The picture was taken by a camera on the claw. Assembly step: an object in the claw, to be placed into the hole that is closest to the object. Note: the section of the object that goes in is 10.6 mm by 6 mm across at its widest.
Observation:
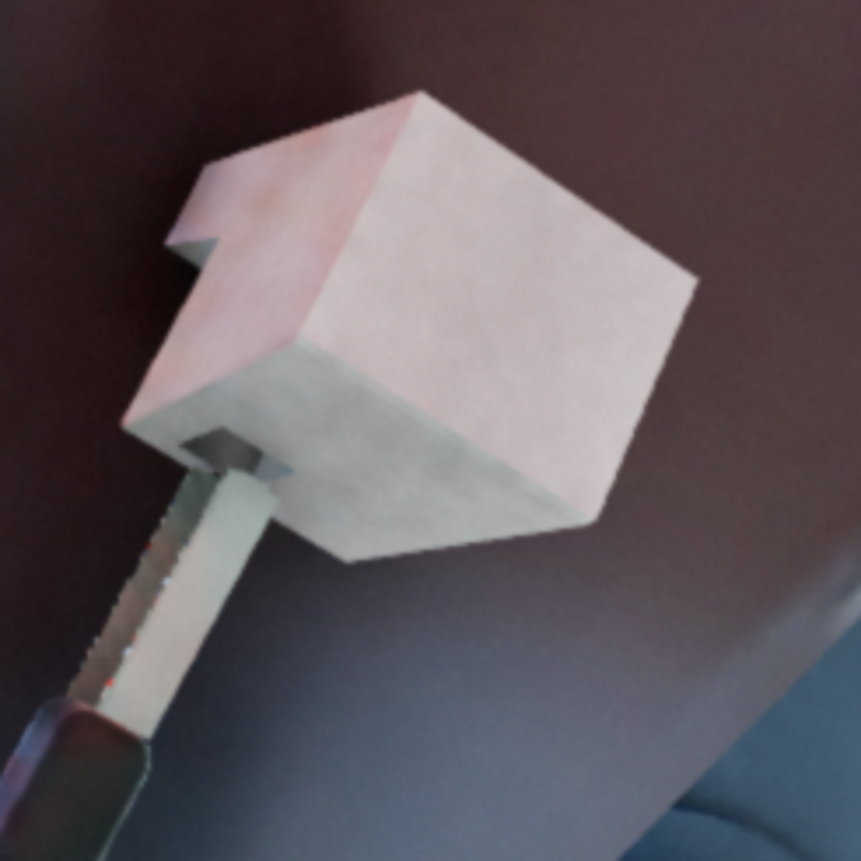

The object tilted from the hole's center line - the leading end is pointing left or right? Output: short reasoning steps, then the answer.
Leading end at (237, 477)
30 mm back along its center line: (88, 749)
If it were straight, that would be at (98, 753)
The difference has a component of 11.0 px left
At about 10.58 px/mm, that's 11.0 / 10.58 = 1.0 mm
Its tail end leans asin(1.0 / 30) = 2° that way, so its leading end points right
Answer: right
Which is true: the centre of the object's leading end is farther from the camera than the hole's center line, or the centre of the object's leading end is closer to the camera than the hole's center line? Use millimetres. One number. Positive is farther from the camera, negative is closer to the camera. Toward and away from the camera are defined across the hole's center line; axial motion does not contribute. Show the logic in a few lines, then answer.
Leading end at (237, 477), hole at (235, 458)
Gap along the axis ≈ 2.3 mm
Pushed straight in, it lands at (247, 458)
Its miss has a component of 5.6 px closer to the camera
Scale that way ≈ 2.86 px/mm
Offset = 5.6 / 2.86 = 2.0 mm
Answer: -2.0
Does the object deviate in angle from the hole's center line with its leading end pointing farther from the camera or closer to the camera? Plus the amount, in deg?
6 deg closer
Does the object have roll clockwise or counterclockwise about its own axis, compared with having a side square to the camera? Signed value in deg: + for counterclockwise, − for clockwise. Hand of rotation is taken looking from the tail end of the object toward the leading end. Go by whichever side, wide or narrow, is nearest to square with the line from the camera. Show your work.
Across its leading end, its midline runs from (212, 462) to (261, 493)
Square to the camera, that would run from (210, 463) to (263, 492)
So it's rolled about 19° clockwise
Answer: -19
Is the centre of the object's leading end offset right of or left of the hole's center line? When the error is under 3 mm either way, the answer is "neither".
neither
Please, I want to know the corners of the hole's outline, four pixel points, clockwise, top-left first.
(177, 445), (222, 426), (297, 472), (247, 487)
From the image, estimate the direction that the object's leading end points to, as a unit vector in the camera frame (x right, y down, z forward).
[0.48, -0.86, 0.18]
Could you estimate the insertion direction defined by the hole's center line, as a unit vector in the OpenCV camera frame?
[0.45, -0.85, 0.29]
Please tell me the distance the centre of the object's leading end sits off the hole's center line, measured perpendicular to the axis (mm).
2.2
